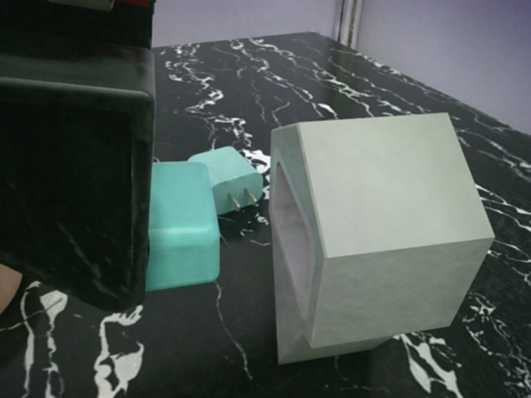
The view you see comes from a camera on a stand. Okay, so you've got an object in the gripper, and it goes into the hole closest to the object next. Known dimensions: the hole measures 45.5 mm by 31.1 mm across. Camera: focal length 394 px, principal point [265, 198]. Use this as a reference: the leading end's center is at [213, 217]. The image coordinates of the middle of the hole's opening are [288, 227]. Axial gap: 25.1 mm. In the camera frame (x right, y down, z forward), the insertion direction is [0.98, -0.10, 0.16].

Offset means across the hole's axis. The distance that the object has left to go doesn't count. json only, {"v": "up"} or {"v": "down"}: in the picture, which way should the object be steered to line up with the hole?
{"v": "down"}
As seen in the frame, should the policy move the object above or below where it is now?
Below
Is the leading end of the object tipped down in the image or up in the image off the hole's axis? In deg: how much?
1 degree down
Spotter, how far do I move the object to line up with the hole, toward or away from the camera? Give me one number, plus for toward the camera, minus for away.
+4 mm
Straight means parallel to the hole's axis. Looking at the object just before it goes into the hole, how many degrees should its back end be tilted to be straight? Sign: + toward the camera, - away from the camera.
-3°
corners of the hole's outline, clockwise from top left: [276, 154], [310, 239], [302, 309], [273, 219]
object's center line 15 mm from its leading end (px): [169, 221]
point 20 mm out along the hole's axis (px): [230, 233]
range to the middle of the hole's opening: 13.7 cm
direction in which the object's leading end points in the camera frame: [0.97, -0.08, 0.21]
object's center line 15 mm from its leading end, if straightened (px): [169, 222]
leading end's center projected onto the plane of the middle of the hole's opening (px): [284, 210]
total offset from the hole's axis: 0.007 m
